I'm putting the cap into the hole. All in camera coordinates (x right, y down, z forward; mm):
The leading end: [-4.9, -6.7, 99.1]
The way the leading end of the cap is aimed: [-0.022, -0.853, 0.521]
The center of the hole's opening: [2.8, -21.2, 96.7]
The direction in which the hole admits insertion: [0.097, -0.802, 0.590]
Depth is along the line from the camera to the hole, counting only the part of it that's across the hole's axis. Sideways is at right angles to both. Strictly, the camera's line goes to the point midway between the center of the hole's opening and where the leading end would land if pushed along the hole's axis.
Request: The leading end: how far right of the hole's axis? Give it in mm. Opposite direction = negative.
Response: -5.5

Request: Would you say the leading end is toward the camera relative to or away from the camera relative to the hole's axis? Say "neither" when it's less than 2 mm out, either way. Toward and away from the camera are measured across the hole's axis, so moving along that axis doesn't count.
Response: Away

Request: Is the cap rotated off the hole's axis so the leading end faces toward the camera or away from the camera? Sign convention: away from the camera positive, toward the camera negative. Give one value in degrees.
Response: -4

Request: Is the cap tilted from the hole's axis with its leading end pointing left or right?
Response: Left
